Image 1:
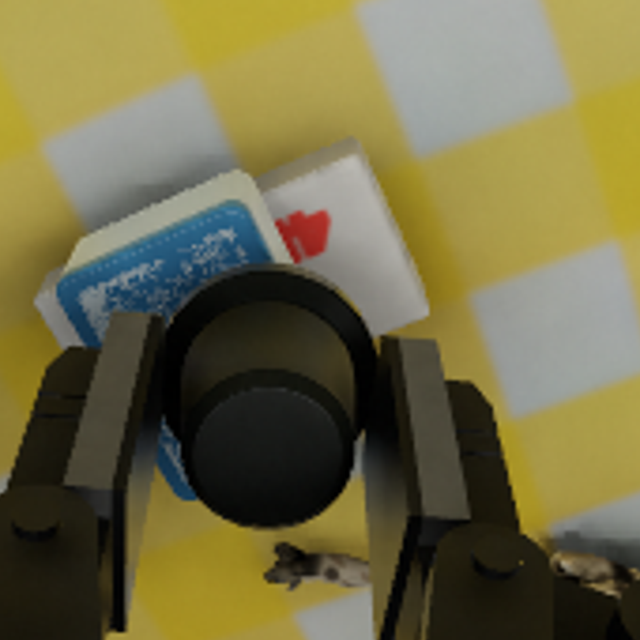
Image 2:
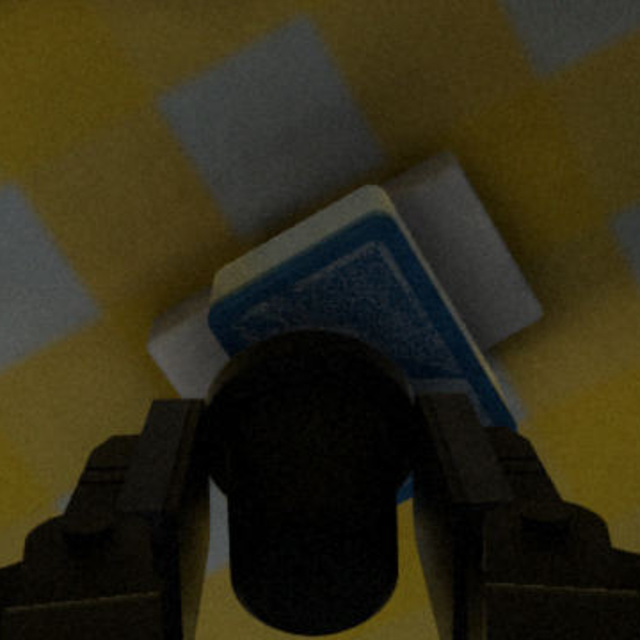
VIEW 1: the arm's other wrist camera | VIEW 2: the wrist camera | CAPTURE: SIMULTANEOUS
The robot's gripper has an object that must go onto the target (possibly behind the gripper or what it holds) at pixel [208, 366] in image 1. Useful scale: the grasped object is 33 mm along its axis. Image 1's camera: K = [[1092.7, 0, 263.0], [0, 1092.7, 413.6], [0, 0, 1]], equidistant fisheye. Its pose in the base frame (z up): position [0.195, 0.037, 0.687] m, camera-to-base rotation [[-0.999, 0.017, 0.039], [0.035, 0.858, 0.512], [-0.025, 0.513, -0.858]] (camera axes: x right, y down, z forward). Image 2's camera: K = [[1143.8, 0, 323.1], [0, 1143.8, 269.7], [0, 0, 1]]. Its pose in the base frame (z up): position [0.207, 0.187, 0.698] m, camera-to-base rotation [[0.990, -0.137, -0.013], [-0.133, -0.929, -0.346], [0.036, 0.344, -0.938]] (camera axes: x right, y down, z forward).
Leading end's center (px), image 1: (266, 365)
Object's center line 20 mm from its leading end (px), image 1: (267, 416)
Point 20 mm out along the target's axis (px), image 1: (198, 437)
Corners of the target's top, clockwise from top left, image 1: (46, 286), (241, 199), (362, 441), (180, 508)
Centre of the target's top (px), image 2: (366, 379)
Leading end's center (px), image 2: (310, 415)
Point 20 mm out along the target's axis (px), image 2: (377, 445)
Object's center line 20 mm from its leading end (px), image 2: (313, 510)
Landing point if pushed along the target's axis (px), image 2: (309, 401)
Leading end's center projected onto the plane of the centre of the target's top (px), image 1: (267, 351)
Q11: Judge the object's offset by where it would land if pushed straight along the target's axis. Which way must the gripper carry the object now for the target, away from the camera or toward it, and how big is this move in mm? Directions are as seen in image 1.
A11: Away from the camera, 3 mm.
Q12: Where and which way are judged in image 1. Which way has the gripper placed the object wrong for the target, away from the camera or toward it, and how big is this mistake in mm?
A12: Toward the camera, 3 mm.
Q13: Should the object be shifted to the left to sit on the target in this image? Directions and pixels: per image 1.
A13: Yes
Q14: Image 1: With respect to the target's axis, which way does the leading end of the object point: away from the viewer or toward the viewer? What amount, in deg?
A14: 10 deg away
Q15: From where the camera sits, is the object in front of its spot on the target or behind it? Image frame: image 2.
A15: behind
